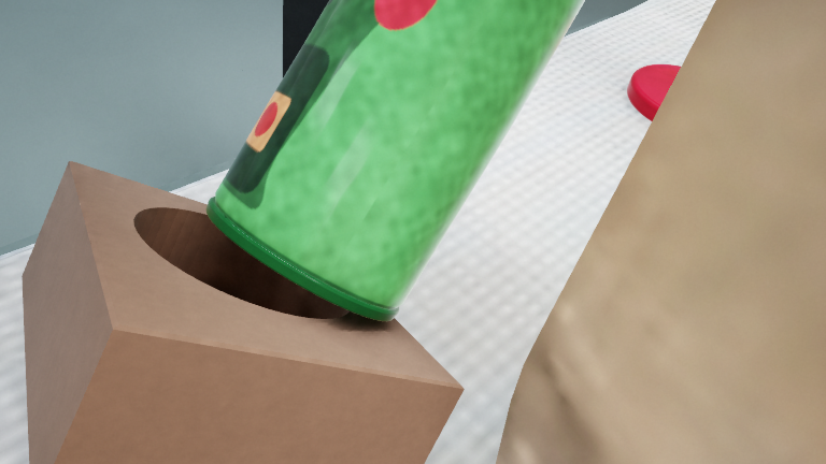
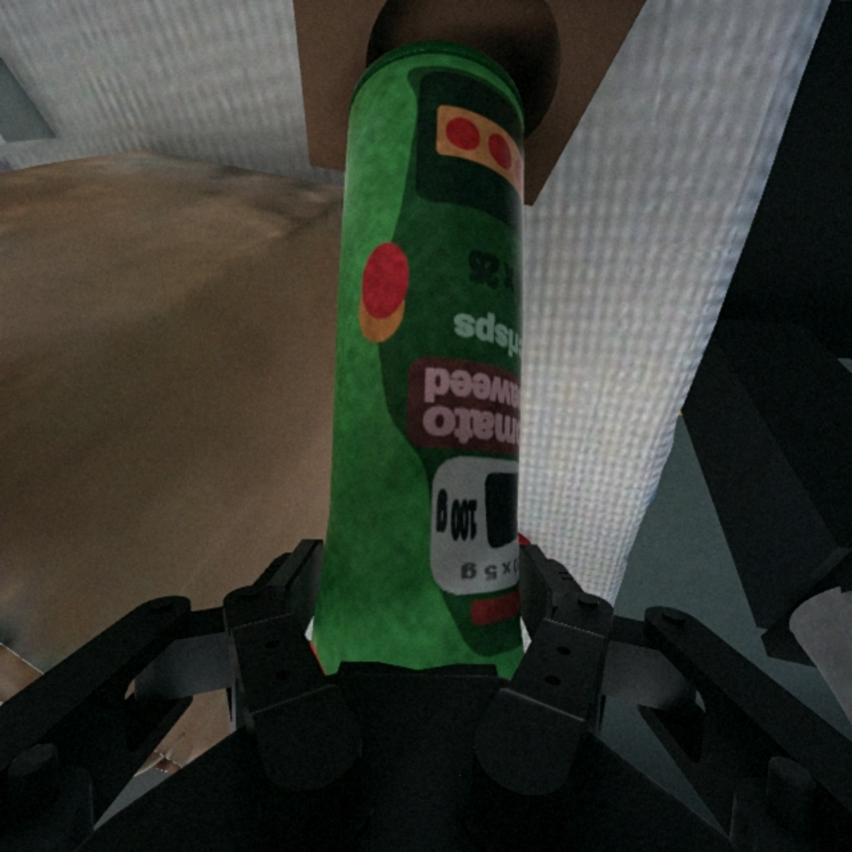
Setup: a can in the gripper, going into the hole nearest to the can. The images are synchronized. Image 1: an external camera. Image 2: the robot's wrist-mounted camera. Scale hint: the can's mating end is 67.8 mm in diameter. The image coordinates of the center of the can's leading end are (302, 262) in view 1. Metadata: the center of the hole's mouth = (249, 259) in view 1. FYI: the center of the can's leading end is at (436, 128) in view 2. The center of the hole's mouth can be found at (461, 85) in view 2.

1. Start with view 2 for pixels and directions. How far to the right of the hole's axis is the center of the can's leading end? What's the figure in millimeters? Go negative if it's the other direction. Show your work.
Leading end at (436, 128), hole at (461, 85)
Gap along the axis ≈ 5.6 mm
Pushed straight in, it lands at (436, 117)
Its miss has a component of 23.5 px to the left
Scale that way ≈ 2.61 px/mm
Offset = 23.5 / 2.61 = 9.0 mm
Answer: -9.0
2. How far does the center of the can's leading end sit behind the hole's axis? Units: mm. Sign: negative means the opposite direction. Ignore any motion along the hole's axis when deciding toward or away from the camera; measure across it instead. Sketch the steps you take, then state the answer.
View 2: leading end at (436, 128), hole at (461, 85)
View 1: leading end at (302, 262), hole at (249, 259)
Let g be the gap along the axis, d the offset away from view 2's camera, and s the offset to the right in view 2
s ≈ -9.0 mm
In view 2 it looks 12.8 mm out along the axis: 0.57 g + 0.82 d + 0.03 s = 12.8
In view 1 it looks 5.4 mm out along the axis: 0.96 g + 0.17 d + 0.23 s = 5.4
Solving: g = 5.7 mm, d = 12.0 mm
Answer: 12.0
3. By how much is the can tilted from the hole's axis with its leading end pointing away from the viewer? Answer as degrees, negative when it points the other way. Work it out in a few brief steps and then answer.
Leading end at (436, 128)
50 mm back along its center line: (431, 246)
If it were straight, that would be at (431, 234)
The difference has a component of 13.1 px away from the viewer
At about 1.91 px/mm, that's 13.1 / 1.91 = 6.9 mm
Its rear end leans asin(6.9 / 50) = 8° that way, so its leading end points toward the viewer
Answer: -8
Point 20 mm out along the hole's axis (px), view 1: (276, 201)
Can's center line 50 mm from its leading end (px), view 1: (387, 125)
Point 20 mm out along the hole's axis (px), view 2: (460, 126)
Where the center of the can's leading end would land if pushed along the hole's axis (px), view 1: (294, 278)
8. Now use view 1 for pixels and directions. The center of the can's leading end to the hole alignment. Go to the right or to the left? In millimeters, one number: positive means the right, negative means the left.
-15.0
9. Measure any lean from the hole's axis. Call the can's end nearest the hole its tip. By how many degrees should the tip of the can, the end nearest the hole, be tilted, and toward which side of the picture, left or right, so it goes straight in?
6° to the right
